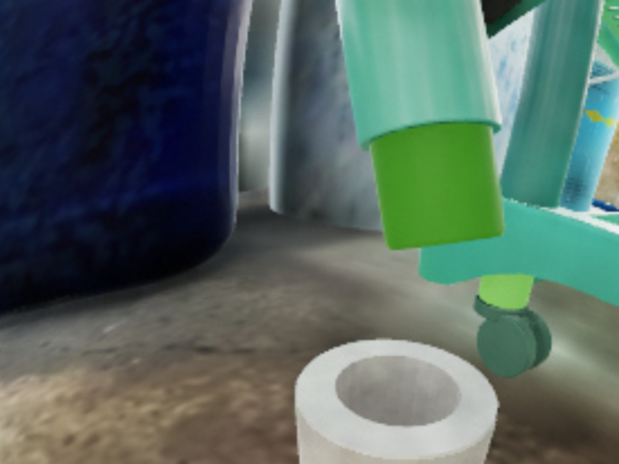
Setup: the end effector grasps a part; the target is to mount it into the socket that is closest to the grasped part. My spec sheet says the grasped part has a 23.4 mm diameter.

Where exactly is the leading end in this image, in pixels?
(446, 241)
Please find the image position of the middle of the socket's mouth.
(398, 386)
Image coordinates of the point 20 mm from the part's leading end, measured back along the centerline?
(429, 126)
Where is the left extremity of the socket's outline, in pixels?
(335, 378)
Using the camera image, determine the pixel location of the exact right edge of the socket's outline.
(461, 395)
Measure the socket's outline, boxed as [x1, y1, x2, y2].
[334, 355, 461, 427]
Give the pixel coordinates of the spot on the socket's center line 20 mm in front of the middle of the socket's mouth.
(410, 288)
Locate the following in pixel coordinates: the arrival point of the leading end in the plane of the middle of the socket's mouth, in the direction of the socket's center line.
(423, 381)
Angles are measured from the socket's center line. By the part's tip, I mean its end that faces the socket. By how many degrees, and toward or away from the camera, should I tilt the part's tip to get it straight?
11 degrees, away from the camera.
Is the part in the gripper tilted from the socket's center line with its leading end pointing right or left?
right
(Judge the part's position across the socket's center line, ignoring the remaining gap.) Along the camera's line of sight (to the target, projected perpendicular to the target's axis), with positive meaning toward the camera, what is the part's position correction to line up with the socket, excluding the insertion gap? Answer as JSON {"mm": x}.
{"mm": 3.0}
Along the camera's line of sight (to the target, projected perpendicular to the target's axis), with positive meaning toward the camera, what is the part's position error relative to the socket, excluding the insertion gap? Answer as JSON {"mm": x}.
{"mm": -3.0}
